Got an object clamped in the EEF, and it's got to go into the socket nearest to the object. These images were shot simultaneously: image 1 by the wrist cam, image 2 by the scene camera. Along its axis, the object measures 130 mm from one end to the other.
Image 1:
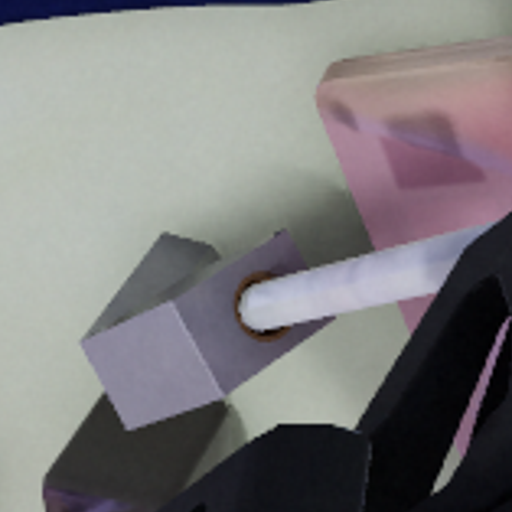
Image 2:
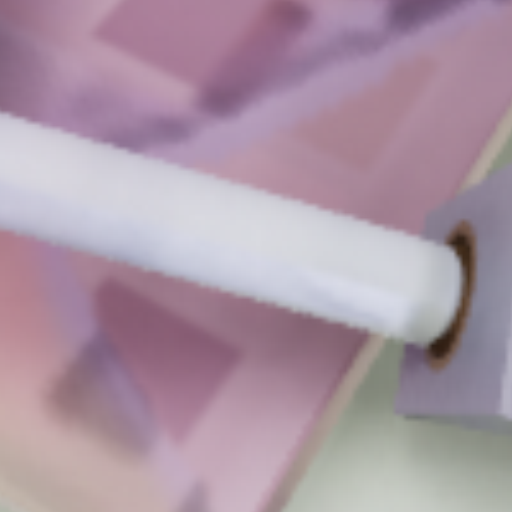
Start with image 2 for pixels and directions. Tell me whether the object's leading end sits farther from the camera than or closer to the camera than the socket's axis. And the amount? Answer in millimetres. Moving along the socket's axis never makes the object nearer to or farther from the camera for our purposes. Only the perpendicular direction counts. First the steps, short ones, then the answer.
Image 2: leading end at (450, 300), socket at (449, 295)
Image 1: leading end at (256, 307), socket at (265, 306)
Let g be the gap along the axis, d the offset away from image 2's camera, and s the offset downward in image 2
s ≈ 0.3 mm
In image 2 it looks -0.1 mm out along the axis: 0.96 g + 0.28 d = -0.1
In image 1 it looks -1.3 mm out along the axis: 0.52 g + 0.85 d - 0.01 s = -1.3
Solving: g = 0.4 mm, d = -1.8 mm
So: Closer, 1.8 mm
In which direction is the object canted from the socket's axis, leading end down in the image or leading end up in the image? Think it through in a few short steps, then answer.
Leading end at (450, 300)
20 mm back along its center line: (179, 222)
If it were straight, that would be at (173, 244)
The difference has a component of 22.9 px up in the image
At about 14.7 px/mm, that's 22.9 / 14.7 = 1.6 mm
Its back end leans asin(1.6 / 20) = 5° that way, so its leading end points down in the image
So: Down
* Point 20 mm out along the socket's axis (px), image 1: (330, 279)
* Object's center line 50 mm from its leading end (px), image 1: (440, 263)
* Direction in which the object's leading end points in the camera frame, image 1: [-0.58, 0.28, 0.77]
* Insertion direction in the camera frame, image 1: [-0.57, 0.36, 0.74]
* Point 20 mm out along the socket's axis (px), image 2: (178, 241)
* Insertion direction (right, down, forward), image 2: [0.96, 0.21, 0.19]
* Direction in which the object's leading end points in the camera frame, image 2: [0.94, 0.28, 0.20]
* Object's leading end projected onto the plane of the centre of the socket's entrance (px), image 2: (455, 301)
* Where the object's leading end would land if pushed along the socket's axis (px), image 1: (255, 308)
